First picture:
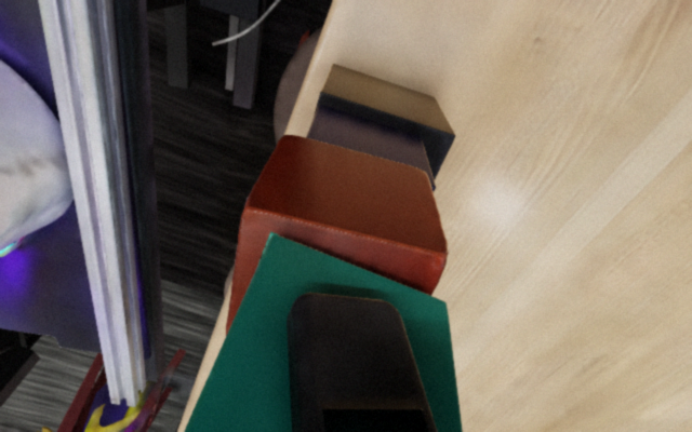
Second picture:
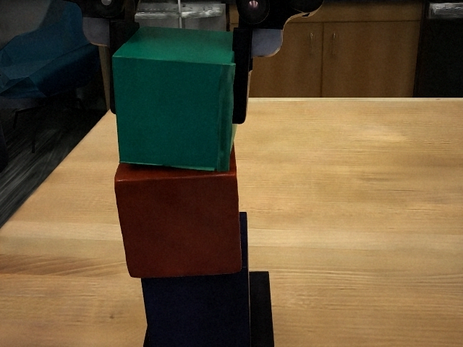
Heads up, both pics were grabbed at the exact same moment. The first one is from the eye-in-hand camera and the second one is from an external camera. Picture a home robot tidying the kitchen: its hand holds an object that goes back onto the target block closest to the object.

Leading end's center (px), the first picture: x=326, y=321
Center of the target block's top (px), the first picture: x=325, y=306
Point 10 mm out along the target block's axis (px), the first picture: x=321, y=337
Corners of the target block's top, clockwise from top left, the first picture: x=240, y=205, x=454, y=257, x=388, y=380, x=222, y=346
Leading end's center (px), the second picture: x=183, y=143
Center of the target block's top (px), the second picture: x=178, y=150
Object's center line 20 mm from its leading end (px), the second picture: x=182, y=101
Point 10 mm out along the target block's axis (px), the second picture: x=176, y=129
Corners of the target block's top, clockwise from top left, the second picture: x=128, y=131, x=233, y=126, x=237, y=173, x=111, y=180
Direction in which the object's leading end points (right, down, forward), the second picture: [-0.03, 0.87, 0.50]
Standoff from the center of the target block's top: 3 mm
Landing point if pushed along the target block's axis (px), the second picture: x=183, y=149
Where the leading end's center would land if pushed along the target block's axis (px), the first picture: x=327, y=313
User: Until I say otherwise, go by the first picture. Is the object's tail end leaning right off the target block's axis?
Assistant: No
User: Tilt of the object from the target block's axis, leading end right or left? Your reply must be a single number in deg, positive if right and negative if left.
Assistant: 4
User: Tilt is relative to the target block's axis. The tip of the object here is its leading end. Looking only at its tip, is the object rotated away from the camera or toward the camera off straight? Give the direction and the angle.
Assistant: Toward the camera, 4°
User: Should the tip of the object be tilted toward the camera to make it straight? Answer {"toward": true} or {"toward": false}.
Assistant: {"toward": false}
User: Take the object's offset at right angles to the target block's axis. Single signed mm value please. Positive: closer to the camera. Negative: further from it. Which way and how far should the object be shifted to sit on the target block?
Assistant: 3
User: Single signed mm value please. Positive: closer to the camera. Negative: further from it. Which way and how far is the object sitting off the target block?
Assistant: -3
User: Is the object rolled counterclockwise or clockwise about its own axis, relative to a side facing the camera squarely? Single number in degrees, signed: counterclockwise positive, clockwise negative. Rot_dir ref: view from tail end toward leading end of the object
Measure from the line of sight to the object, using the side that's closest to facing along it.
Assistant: -13
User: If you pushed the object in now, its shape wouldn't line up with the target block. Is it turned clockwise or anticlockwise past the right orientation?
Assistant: It's turned clockwise past it.
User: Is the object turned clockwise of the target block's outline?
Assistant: Yes.
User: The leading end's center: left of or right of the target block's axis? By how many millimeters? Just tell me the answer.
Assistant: 1 mm right
